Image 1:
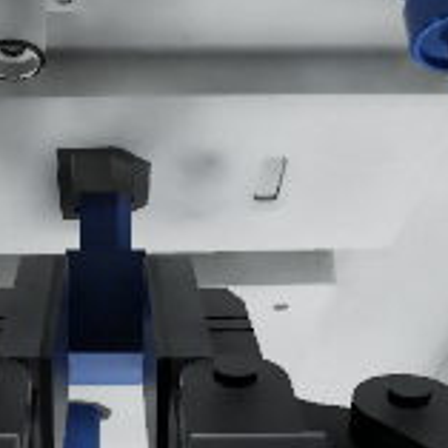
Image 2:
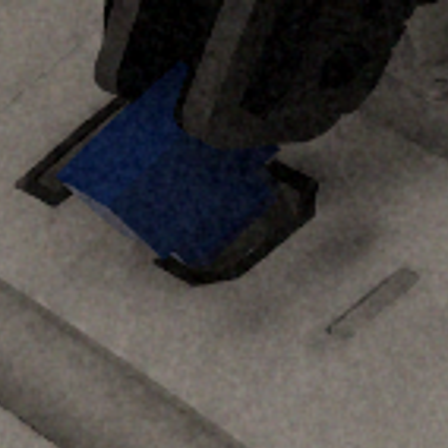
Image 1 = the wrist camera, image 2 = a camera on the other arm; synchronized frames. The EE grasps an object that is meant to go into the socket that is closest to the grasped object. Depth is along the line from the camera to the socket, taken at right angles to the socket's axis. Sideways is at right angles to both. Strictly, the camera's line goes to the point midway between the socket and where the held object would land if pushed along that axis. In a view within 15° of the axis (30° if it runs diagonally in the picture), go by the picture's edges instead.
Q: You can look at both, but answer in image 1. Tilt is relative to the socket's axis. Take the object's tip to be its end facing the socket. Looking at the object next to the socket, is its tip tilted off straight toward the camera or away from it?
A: Its tip is tilted off toward the camera.
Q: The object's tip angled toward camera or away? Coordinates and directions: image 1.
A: toward
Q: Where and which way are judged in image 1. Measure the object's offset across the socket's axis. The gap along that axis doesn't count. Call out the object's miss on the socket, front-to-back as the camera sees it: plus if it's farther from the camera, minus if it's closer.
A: +1.6 mm
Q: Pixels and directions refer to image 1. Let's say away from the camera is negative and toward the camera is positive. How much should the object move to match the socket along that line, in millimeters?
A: +1.6 mm
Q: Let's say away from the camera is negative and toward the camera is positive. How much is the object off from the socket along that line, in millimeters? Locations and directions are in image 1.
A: -1.6 mm
